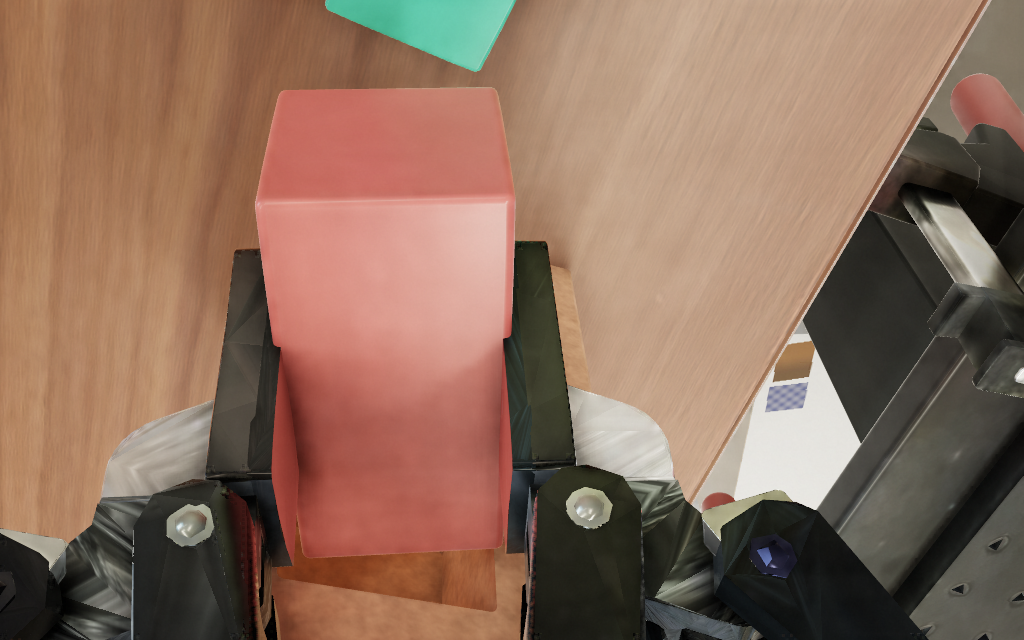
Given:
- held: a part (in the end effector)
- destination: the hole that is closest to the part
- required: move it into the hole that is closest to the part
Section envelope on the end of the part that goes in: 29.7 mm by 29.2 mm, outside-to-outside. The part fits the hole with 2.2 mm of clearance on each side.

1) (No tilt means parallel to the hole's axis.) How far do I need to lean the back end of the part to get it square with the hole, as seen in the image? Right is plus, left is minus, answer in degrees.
17°
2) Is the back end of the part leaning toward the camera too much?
Yes
